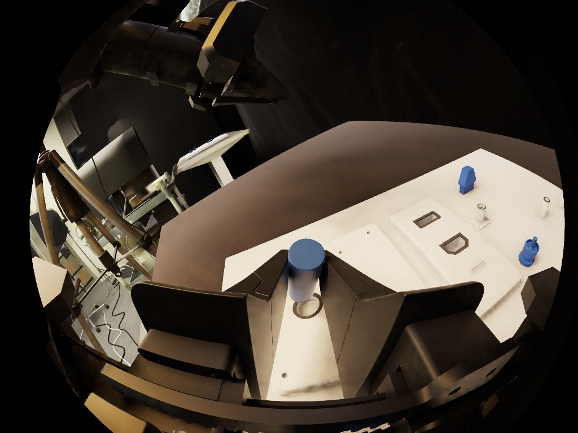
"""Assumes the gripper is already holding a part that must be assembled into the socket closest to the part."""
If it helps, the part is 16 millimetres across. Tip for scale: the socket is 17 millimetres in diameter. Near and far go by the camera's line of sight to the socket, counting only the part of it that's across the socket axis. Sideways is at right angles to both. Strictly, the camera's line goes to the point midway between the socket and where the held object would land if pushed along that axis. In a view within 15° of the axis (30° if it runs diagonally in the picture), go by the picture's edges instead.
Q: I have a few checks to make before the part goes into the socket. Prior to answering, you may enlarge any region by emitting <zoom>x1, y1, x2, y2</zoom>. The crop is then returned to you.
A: <zoom>220, 200, 360, 340</zoom>
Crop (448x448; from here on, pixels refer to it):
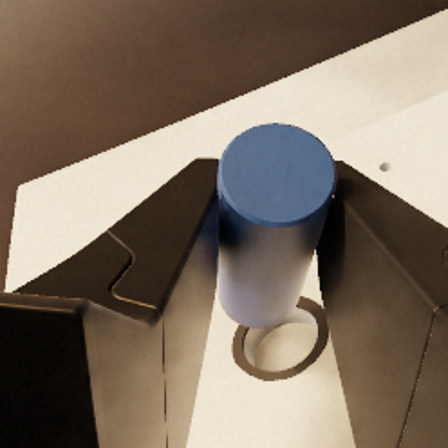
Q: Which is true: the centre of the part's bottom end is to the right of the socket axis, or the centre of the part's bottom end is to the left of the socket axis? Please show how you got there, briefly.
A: Lower end at (258, 290), socket at (279, 337)
Gap along the axis ≈ 18.3 mm
Pushed straight in, it lands at (286, 336)
Its miss has a component of 5.9 px to the right
Scale that way ≈ 4.64 px/mm
Offset = 5.9 / 4.64 = 1.3 mm
Final answer: Right
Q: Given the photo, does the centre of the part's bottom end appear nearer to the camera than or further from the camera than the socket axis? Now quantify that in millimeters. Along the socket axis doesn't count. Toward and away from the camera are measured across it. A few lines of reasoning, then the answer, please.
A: Lower end at (258, 290), socket at (279, 337)
Gap along the axis ≈ 18.3 mm
Pushed straight in, it lands at (286, 336)
Its miss has a component of 3.3 px nearer to the camera
Scale that way ≈ 3.67 px/mm
Offset = 3.3 / 3.67 = 0.9 mm
Final answer: Nearer, 0.9 mm
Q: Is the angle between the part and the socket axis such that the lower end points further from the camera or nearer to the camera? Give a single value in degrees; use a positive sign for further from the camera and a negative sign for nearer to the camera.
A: 25
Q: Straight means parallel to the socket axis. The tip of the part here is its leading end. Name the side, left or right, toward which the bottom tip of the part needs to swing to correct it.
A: right
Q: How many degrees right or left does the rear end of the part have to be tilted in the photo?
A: 12° left.
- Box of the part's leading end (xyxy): [217, 253, 299, 329]
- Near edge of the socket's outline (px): (296, 364)
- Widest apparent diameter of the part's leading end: 82 px
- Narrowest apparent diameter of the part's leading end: 75 px
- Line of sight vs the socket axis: 36 degrees
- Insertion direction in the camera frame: [0.37, 0.78, 0.51]
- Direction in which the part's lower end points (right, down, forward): [-0.01, 0.63, 0.78]
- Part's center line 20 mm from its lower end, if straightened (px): (221, 228)
